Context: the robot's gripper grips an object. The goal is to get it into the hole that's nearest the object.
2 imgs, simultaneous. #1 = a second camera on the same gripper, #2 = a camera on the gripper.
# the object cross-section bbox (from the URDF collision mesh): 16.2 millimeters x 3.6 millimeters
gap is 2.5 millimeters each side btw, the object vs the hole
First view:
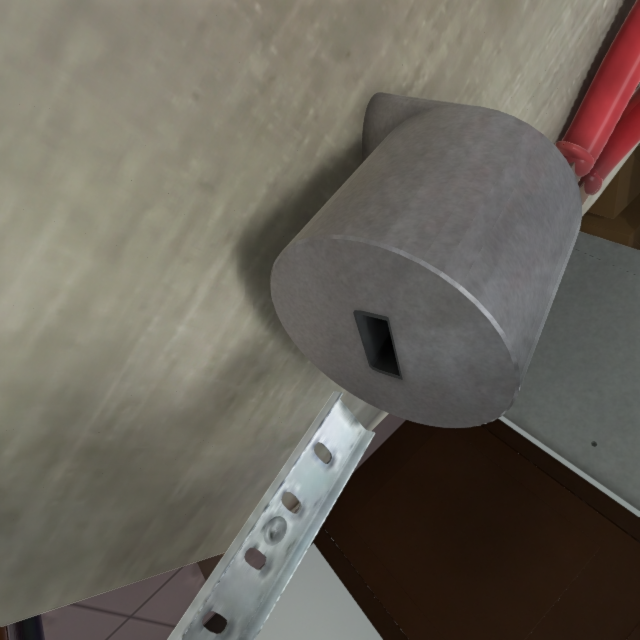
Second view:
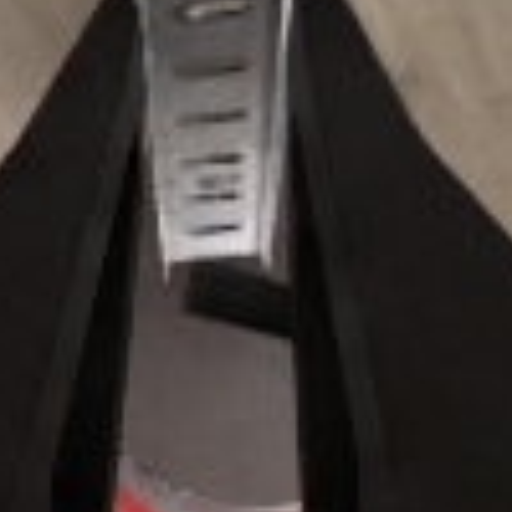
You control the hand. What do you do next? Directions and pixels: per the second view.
Swing the object's back end 2° towards the camera, pivoting on its leading end. Roll it 21° clockwise, as seen from its back end. Move the object 7.4 mm right. Then guide it straight in.
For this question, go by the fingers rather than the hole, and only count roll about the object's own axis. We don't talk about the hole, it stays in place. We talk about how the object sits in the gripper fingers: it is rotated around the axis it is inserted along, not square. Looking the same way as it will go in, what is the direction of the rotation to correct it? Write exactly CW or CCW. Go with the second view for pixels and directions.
CW
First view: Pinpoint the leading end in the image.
(354,412)
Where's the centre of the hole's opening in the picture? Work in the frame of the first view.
(378,345)
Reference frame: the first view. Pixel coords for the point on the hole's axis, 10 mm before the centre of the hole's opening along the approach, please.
(359,375)
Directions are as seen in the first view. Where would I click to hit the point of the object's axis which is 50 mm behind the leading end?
(224,619)
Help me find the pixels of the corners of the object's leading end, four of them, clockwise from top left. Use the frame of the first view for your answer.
(332,390), (342,392), (375,433), (365,430)
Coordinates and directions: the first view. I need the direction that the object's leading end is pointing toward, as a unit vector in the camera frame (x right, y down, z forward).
[0.54, -0.70, 0.47]
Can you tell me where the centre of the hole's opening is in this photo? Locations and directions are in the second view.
(256,303)
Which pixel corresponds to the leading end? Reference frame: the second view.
(215,265)
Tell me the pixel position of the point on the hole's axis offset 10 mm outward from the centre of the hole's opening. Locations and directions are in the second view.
(259,287)
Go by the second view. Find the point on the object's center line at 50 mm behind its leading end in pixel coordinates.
(215,132)
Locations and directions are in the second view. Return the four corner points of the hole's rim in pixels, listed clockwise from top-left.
(202,264), (324,295), (313,344), (189,311)
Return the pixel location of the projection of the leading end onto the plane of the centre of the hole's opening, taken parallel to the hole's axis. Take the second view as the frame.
(213,292)
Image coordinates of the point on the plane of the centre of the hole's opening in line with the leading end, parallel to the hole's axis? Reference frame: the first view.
(383,364)
